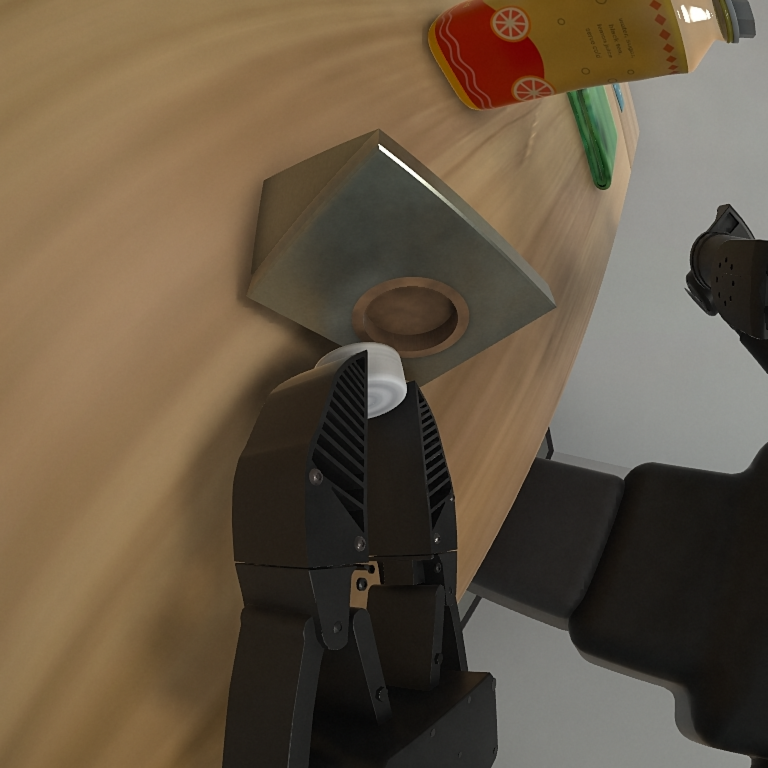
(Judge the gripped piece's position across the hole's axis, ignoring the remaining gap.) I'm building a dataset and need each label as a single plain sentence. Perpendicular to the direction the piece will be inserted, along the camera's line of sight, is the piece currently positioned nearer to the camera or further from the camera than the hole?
It is positioned further from the camera.
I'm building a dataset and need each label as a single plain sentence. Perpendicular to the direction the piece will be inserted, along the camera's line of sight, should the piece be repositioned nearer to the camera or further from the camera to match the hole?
It should be repositioned nearer to the camera.
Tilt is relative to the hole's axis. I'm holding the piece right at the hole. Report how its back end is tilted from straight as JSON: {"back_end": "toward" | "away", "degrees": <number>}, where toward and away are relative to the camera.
{"back_end": "away", "degrees": 4}
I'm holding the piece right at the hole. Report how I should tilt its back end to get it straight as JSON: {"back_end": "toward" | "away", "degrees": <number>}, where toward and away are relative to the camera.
{"back_end": "toward", "degrees": 4}
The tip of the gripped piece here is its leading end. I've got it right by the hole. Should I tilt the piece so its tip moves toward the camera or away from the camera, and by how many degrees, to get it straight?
Tip away from the camera, 4°
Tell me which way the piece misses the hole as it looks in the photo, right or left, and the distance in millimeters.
Left, 18 millimeters
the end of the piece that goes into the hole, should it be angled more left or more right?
right
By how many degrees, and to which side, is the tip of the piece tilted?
13° to the left
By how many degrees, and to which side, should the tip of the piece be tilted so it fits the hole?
13° to the right
